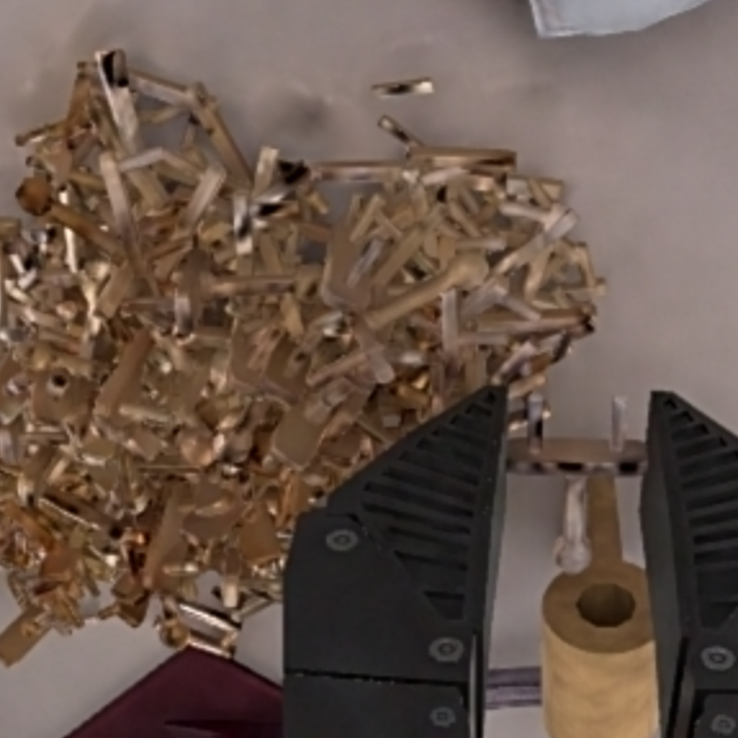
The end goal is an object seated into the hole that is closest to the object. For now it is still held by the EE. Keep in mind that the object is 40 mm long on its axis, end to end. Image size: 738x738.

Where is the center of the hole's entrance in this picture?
(606, 604)

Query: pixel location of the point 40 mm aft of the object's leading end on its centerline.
(578, 397)

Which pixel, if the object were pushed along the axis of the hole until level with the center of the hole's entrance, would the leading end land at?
(572, 575)

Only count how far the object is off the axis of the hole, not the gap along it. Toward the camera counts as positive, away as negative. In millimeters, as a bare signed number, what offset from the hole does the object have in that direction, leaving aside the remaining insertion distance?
-7.6

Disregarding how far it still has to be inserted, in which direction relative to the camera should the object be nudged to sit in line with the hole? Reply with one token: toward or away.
toward

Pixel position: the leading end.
(572, 567)

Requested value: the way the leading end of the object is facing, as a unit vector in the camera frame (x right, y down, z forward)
[0.00, 0.90, 0.43]

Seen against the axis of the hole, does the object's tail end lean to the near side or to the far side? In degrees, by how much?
far side, 6.1°

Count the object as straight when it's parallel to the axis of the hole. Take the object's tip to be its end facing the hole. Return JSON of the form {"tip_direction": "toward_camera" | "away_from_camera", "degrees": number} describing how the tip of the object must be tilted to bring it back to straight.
{"tip_direction": "away_from_camera", "degrees": 6.1}
